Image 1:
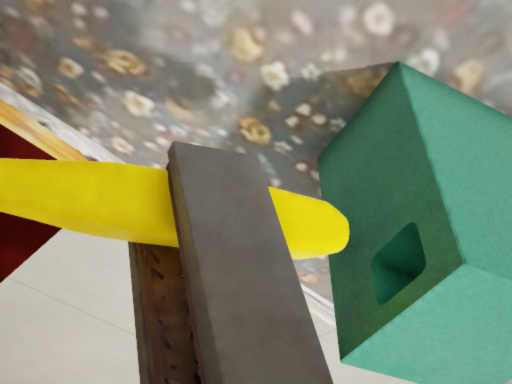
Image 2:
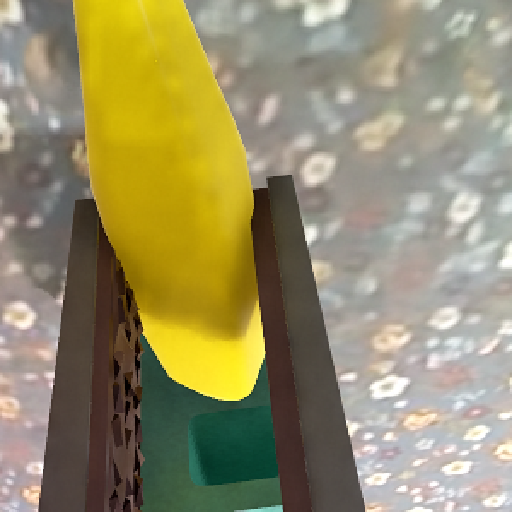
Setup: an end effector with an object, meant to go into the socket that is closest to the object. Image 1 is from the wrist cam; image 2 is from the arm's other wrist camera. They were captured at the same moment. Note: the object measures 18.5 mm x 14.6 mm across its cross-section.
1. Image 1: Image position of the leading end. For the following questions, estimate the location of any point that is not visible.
(333, 234)
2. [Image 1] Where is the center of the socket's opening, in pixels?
(396, 263)
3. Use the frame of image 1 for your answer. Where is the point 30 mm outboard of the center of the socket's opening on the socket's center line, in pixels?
(298, 229)
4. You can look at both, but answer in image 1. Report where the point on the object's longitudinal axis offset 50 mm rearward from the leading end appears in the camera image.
(149, 206)
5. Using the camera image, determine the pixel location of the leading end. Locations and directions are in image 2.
(219, 373)
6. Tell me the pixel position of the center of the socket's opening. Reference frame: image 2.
(238, 443)
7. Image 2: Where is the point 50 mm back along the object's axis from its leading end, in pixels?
(181, 217)
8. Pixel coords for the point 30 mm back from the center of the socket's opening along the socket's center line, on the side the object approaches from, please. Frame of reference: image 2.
(219, 350)
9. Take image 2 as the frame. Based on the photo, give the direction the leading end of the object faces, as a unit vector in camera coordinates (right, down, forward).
[0.13, 0.62, 0.78]
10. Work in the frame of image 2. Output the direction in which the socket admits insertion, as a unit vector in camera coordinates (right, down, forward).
[0.14, 0.77, 0.62]
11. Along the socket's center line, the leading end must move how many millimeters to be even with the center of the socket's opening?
18.6 mm
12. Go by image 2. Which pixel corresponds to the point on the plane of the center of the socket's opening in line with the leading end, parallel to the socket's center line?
(231, 428)
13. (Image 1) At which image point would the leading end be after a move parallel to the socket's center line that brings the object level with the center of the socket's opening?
(391, 254)
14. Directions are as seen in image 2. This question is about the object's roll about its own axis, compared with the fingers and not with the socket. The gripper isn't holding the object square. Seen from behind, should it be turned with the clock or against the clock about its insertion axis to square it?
It should be turned against the clock.
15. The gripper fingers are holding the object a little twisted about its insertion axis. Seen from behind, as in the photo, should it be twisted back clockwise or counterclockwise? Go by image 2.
Counterclockwise
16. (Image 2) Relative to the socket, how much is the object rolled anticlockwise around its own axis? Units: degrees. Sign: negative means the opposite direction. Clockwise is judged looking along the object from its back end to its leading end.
-26
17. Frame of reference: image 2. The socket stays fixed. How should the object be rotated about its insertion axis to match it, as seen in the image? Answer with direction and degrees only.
counterclockwise 26 degrees
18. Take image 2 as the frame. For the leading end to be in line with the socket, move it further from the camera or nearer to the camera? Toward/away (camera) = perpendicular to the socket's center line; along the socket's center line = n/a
nearer
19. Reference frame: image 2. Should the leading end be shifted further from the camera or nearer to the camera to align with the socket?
nearer
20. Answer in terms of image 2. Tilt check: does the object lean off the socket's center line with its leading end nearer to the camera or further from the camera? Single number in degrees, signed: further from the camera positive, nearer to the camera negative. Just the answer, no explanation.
13
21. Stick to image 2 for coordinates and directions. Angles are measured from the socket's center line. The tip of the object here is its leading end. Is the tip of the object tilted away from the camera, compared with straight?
Yes
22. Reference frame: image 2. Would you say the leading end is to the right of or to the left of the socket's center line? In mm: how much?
left, 0.8 mm
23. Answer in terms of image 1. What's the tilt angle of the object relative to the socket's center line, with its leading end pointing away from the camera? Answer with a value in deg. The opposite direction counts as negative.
9
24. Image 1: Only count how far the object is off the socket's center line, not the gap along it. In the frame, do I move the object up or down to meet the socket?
down
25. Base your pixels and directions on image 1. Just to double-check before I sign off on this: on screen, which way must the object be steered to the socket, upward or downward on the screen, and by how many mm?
Downward, 1.8 mm
